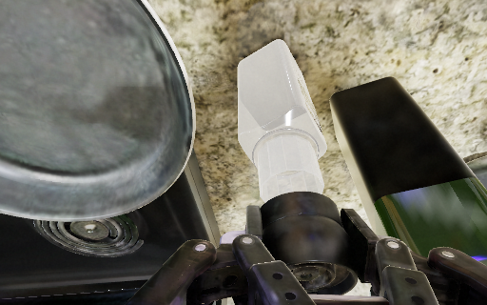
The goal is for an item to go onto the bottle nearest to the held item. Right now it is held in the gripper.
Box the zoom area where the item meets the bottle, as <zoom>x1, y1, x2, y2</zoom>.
<zoom>180, 95, 390, 305</zoom>
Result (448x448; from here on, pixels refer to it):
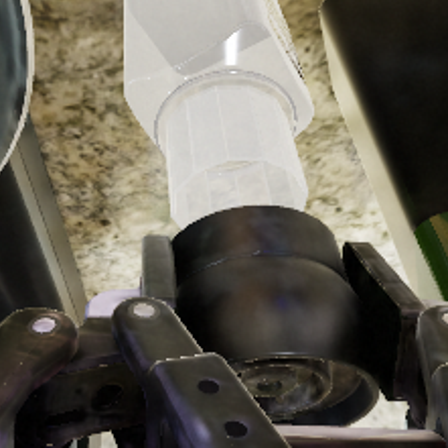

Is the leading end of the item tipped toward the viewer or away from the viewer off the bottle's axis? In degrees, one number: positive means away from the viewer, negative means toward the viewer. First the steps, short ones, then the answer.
Leading end at (249, 260)
30 mm back along its center line: (266, 366)
If it were straight, that would be at (268, 366)
The difference has a component of 0.2 px away from the viewer
At about 2.0 px/mm, that's 0.2 / 2.0 = 0.1 mm
Its back end leans asin(0.1 / 30) = 0° that way
=> 0

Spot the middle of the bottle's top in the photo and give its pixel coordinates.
(238, 204)

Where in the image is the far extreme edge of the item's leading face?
(257, 305)

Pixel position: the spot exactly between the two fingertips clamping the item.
(253, 265)

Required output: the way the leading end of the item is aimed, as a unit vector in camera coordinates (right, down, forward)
[0.00, -0.68, 0.74]

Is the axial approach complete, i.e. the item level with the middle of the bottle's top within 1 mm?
no

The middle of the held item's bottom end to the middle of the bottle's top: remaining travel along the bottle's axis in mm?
21.5 mm

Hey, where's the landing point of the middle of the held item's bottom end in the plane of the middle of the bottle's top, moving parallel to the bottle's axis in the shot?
(238, 199)
